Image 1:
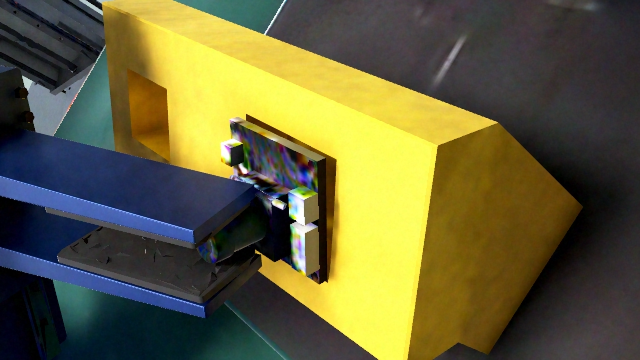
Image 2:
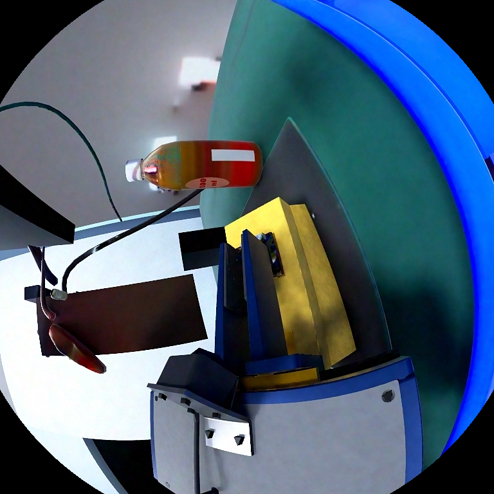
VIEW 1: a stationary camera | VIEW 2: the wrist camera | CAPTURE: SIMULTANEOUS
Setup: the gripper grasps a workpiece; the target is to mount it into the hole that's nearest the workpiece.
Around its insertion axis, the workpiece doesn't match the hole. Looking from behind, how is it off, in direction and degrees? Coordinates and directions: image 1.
Counter-clockwise by 2°
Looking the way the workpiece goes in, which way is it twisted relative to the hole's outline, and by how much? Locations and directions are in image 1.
Counterclockwise, 2°
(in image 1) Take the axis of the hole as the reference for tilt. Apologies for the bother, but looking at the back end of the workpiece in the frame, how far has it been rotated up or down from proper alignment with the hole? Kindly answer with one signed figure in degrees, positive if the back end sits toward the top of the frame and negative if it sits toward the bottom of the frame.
-2°
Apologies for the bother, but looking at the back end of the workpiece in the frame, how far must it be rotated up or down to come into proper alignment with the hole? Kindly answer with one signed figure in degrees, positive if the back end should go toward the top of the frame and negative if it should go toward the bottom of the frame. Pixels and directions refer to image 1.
+2°
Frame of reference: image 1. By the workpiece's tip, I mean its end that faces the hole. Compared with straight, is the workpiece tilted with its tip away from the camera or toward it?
It's tilted with its tip toward the camera.
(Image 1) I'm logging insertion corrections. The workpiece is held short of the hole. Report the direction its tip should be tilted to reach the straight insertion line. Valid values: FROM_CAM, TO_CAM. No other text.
FROM_CAM
